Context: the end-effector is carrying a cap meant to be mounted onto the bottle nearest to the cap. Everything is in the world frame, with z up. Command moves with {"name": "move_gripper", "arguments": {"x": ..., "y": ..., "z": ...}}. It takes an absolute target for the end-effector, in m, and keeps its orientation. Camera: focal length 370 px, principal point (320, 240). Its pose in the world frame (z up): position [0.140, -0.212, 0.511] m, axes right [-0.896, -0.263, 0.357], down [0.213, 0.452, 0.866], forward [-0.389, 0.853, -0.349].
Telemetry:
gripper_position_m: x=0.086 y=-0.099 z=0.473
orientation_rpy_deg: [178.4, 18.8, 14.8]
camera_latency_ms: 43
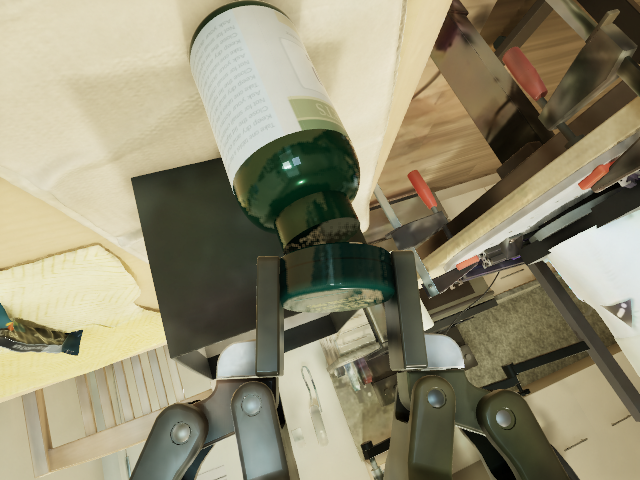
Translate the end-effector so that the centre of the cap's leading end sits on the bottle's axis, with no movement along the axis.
{"name": "move_gripper", "arguments": {"x": 0.085, "y": -0.095, "z": 0.473}}
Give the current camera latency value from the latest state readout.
43 ms
